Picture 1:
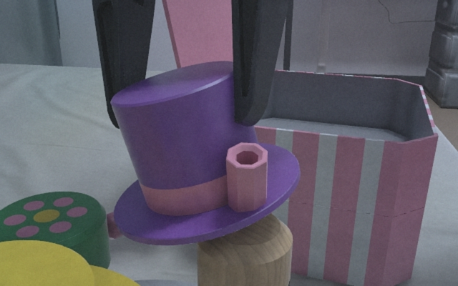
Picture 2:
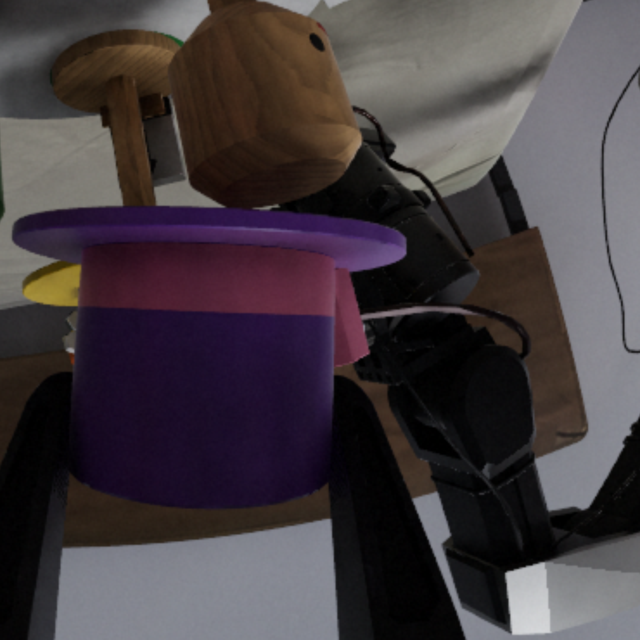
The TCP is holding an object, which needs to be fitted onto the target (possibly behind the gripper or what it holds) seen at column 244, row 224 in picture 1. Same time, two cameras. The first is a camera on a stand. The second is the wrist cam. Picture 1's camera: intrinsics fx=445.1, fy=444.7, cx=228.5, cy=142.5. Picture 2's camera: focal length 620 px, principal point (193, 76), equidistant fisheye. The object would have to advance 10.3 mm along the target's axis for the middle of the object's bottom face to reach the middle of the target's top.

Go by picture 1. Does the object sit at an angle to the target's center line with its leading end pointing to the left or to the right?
right
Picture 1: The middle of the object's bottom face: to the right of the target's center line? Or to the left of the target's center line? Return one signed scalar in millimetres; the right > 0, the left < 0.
-15
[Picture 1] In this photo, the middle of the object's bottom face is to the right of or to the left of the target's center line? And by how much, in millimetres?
left, 15 mm
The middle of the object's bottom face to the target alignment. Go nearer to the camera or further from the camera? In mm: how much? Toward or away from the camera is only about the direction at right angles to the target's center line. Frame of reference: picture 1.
nearer, 10 mm
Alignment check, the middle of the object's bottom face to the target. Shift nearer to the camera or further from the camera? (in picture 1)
nearer
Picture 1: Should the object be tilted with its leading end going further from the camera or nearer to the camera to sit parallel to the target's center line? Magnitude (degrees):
further, 1°
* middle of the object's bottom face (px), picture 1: (207, 188)
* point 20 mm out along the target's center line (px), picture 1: (245, 178)
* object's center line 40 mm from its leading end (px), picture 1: (179, 95)
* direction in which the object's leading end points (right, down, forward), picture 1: [0.25, 0.90, 0.35]
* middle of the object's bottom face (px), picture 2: (208, 245)
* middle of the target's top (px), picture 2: (282, 185)
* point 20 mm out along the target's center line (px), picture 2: (305, 276)
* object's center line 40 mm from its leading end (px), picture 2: (200, 446)
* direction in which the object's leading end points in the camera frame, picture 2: [0.04, -0.91, 0.40]
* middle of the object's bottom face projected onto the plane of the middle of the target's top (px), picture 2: (198, 197)
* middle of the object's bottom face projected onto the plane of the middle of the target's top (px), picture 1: (207, 210)
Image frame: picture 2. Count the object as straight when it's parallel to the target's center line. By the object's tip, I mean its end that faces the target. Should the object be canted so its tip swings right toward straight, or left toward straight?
Left
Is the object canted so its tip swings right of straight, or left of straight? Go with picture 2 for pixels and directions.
Right
